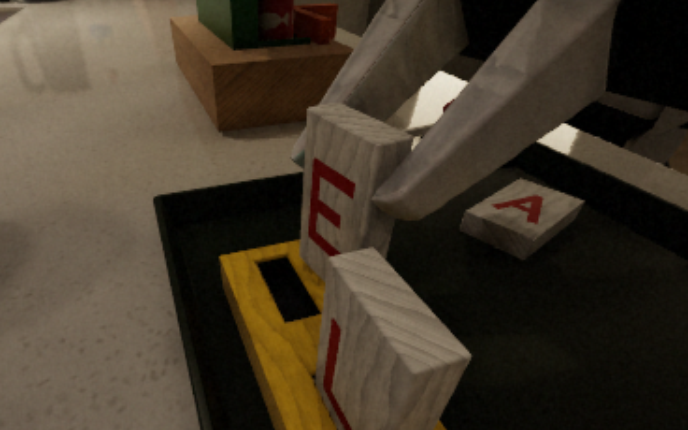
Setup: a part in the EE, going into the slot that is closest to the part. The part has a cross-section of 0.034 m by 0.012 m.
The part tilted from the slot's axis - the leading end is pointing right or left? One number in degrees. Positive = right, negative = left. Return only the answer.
0
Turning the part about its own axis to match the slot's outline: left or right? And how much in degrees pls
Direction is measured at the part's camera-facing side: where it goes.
left, 9°
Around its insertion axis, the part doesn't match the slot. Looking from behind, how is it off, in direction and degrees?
Counter-clockwise by 9°
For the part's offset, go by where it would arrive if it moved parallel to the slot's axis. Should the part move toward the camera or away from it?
toward
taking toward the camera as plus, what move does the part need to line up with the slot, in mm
+3.1 mm
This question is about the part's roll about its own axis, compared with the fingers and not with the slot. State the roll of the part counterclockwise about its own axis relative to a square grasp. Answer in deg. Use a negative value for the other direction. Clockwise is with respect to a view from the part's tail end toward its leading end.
0
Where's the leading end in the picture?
[335, 276]
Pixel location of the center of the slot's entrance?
[286, 284]
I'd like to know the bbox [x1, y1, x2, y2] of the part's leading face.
[298, 248, 378, 309]
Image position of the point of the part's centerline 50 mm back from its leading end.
[353, 141]
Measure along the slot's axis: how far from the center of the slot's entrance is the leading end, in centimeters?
0.31 cm
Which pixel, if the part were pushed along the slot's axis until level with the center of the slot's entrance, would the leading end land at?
[334, 282]
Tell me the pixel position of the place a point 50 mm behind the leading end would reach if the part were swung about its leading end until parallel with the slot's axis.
[352, 142]
